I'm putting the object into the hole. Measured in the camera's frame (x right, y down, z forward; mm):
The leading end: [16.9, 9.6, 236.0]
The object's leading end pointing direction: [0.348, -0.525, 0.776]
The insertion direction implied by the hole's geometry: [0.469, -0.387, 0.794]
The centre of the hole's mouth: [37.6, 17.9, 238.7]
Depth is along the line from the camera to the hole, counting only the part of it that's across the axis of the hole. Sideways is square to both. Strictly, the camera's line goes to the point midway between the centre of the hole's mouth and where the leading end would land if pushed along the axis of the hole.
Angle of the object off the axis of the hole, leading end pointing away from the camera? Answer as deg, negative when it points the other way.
-3
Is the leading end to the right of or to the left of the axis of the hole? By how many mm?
left, 21 mm
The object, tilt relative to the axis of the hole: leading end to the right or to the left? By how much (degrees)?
left, 10°
